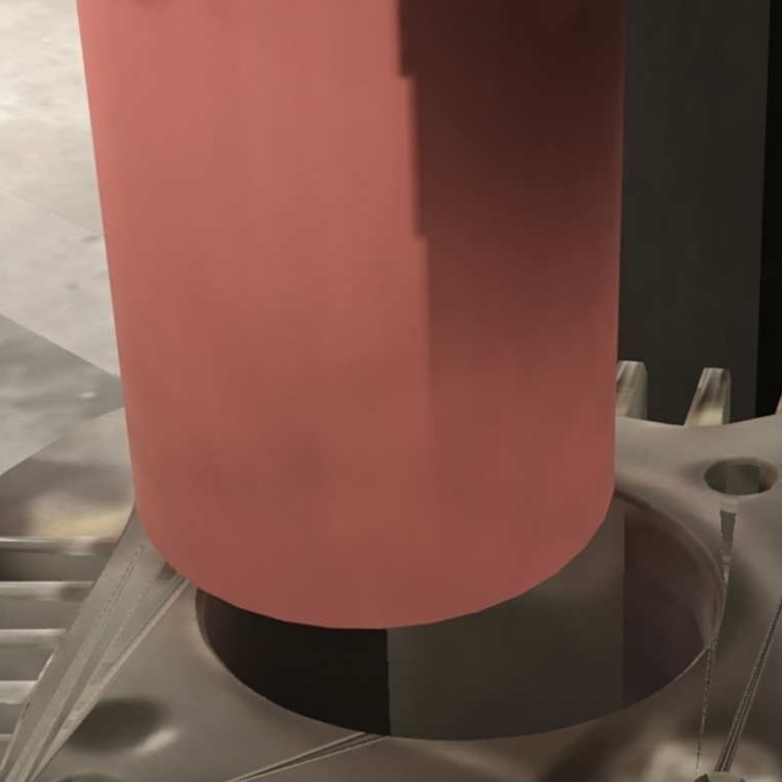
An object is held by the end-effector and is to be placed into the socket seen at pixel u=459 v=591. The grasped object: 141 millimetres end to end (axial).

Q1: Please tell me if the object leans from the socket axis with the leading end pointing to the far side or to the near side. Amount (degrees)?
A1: far side, 8°
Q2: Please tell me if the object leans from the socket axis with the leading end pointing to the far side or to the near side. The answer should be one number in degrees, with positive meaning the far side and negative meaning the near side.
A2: 8
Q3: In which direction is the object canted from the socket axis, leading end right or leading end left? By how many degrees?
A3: 0°
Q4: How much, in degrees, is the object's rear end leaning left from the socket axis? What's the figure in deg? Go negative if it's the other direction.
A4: 0
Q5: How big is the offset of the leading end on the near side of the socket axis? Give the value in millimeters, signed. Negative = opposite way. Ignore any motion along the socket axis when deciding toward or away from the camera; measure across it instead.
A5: -14.8
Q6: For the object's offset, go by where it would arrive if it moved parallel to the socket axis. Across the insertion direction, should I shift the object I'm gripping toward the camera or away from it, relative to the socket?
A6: I should shift it toward the camera.
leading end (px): x=374, y=473
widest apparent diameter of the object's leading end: 479 px
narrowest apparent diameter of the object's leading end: 289 px
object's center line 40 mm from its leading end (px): x=357, y=112
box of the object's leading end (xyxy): [135, 336, 613, 628]
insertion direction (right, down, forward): [0.02, 0.87, 0.49]
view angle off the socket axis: 59°
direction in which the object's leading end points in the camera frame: [0.02, 0.79, 0.61]
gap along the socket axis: 4.5 mm
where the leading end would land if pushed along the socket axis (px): x=376, y=514
